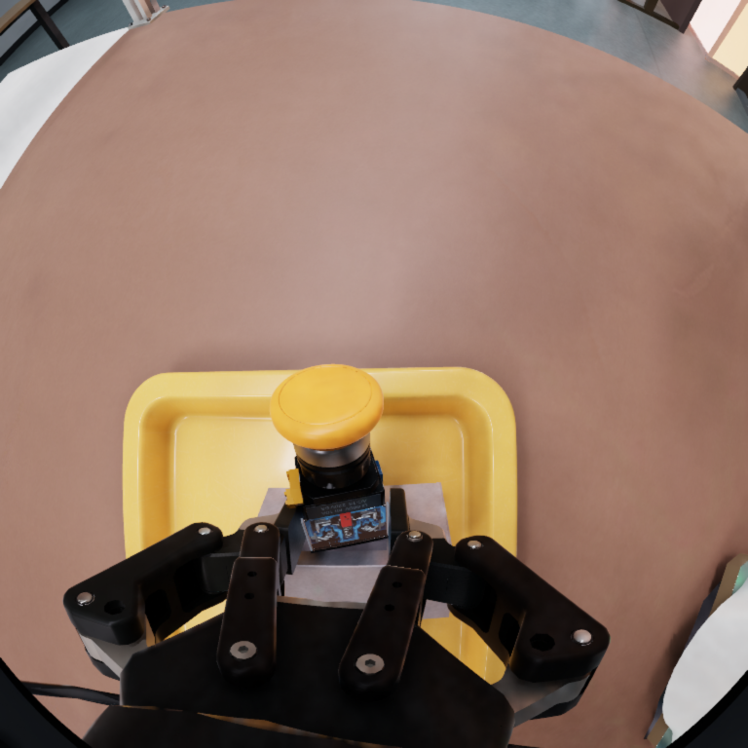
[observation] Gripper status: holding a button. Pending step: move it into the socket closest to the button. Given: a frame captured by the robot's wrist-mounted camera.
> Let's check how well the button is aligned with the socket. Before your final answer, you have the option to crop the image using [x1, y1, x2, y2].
[180, 230, 530, 580]
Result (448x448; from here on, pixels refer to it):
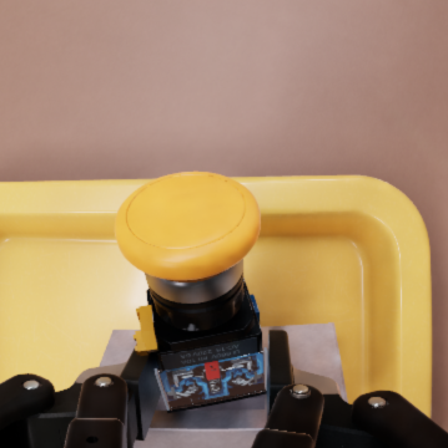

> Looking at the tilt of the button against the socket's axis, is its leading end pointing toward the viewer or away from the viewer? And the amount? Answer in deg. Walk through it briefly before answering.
If it were straight, the button would be seen about 46° from end-on
It's seen about 33° from end-on
Its rear end leans 46 - 33 = 13° toward the viewer, so its leading end points away from the viewer
Answer: away, 13°

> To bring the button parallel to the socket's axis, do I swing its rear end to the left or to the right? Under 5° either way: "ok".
ok

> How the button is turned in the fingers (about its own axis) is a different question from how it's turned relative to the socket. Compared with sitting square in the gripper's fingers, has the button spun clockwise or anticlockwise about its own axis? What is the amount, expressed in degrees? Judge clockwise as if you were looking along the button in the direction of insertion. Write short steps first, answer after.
Across its leading end, its midline runs from [162, 381] to [259, 362]
Square in the fingers, that would run from [163, 370] to [260, 373]
So it's rolled about 15° anticlockwise
Answer: anticlockwise, 15°

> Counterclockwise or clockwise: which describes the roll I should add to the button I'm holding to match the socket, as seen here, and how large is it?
Clockwise, 14°.

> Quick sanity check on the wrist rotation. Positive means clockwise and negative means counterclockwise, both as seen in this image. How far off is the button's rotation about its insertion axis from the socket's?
-14°

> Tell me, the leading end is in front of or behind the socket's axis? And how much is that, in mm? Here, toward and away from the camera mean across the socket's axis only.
behind, 0.3 mm
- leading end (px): [211, 372]
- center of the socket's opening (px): [212, 380]
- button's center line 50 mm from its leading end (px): [196, 280]
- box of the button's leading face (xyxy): [158, 334, 268, 413]
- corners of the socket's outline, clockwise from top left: [167, 353], [265, 351], [264, 409], [154, 410]
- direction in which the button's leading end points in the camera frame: [0.04, 0.82, 0.58]
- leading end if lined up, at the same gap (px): [211, 373]
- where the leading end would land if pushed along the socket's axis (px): [212, 379]
